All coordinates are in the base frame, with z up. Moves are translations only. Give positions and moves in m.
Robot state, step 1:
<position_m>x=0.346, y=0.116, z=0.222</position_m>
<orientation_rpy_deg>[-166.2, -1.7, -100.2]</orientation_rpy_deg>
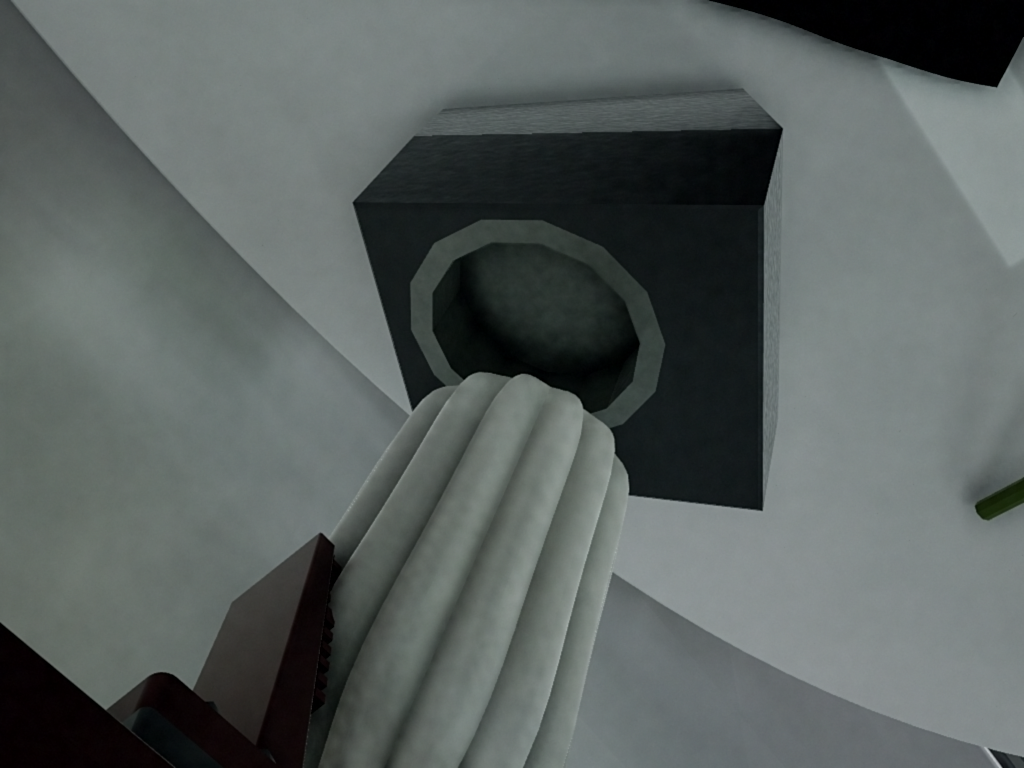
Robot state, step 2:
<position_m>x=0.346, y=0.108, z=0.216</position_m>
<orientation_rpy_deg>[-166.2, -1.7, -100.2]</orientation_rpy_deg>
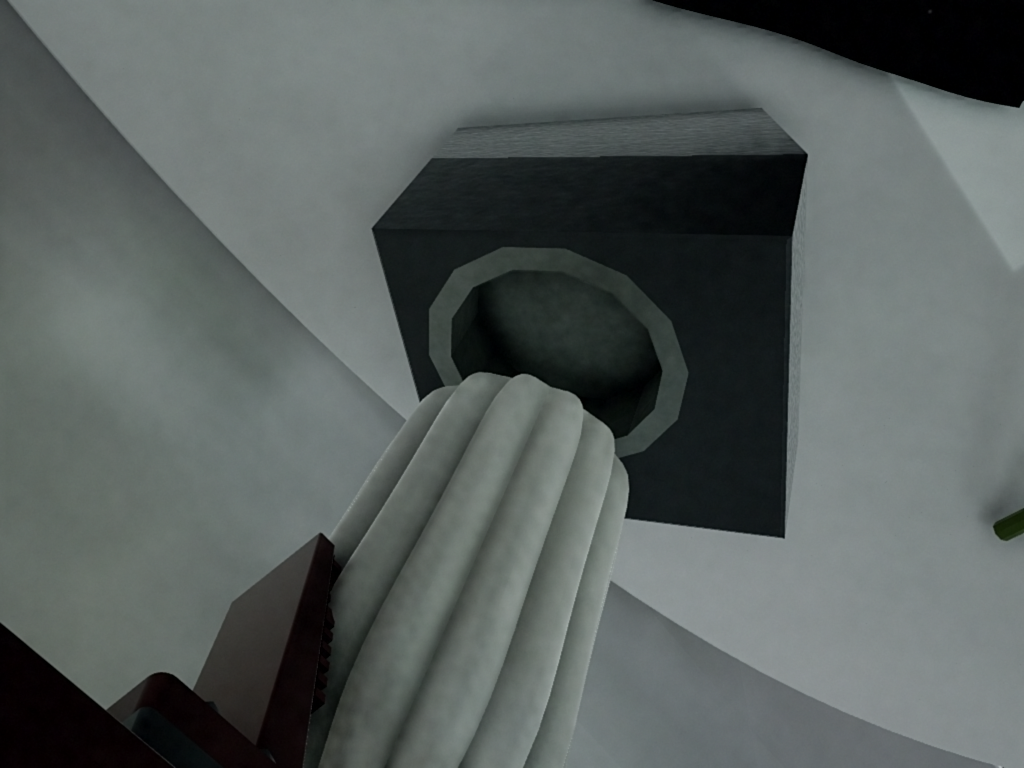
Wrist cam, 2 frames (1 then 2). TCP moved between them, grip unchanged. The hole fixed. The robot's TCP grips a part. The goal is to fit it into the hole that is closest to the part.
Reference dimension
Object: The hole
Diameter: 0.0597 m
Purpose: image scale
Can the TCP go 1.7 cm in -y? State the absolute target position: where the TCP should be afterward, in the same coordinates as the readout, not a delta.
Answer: x=0.346, y=0.091, z=0.216
